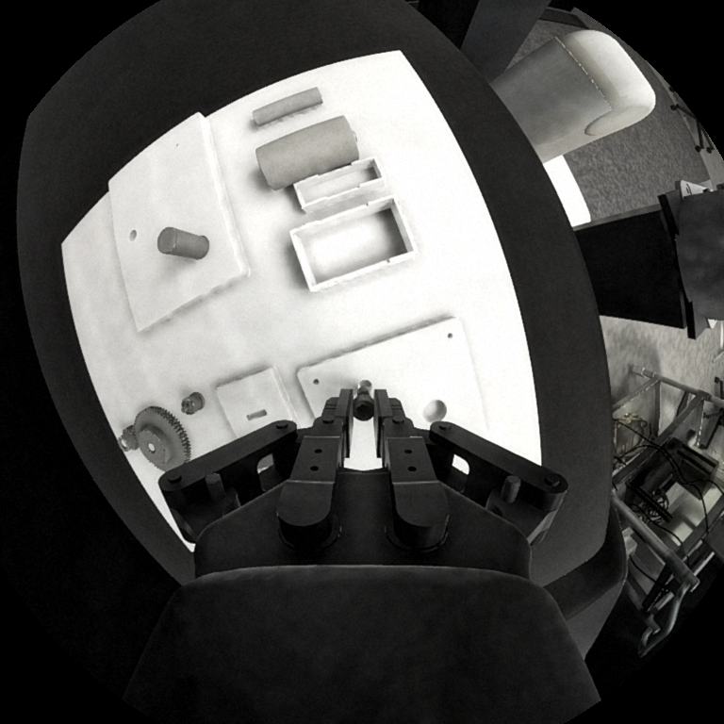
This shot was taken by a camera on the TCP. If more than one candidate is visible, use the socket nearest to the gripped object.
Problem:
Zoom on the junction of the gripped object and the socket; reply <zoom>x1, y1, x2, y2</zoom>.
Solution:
<zoom>310, 350, 410, 450</zoom>
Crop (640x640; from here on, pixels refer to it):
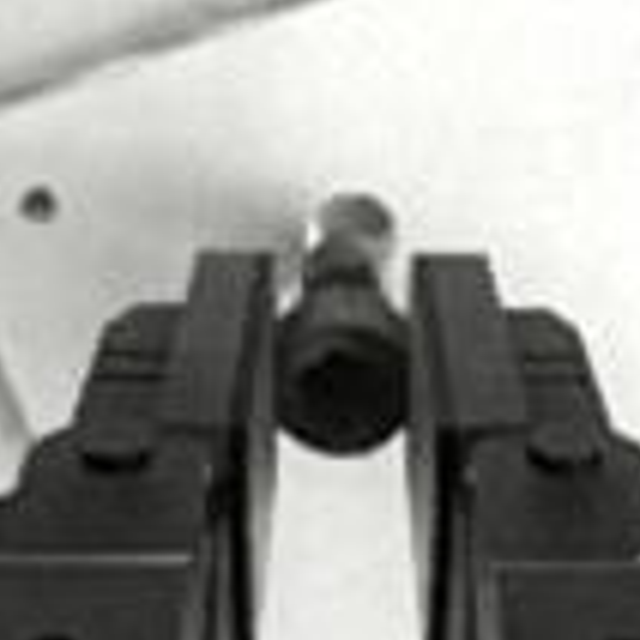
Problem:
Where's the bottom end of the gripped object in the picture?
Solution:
(347, 268)
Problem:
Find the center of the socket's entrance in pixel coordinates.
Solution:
(352, 235)
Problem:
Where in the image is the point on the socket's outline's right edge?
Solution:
(397, 237)
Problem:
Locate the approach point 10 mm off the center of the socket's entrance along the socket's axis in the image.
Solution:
(350, 266)
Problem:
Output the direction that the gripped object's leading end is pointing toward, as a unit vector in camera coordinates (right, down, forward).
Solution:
[0.03, -0.27, 0.96]
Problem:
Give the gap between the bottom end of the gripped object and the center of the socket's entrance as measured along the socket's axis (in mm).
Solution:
5.9
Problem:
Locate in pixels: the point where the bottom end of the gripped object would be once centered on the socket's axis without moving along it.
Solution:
(351, 253)
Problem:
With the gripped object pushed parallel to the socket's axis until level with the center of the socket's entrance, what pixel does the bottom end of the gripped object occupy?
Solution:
(348, 249)
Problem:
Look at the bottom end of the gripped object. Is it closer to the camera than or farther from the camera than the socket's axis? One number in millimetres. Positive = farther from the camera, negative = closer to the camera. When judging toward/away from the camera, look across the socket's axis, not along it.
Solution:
1.6
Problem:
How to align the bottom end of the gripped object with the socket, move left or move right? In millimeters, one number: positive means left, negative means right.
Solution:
-0.3
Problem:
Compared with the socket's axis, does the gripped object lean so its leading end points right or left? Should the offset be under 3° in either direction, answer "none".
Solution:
none
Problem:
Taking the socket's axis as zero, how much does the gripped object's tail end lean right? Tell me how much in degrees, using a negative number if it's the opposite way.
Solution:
0
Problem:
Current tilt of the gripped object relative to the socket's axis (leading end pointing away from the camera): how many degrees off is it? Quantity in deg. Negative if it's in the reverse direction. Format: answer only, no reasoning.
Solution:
-3
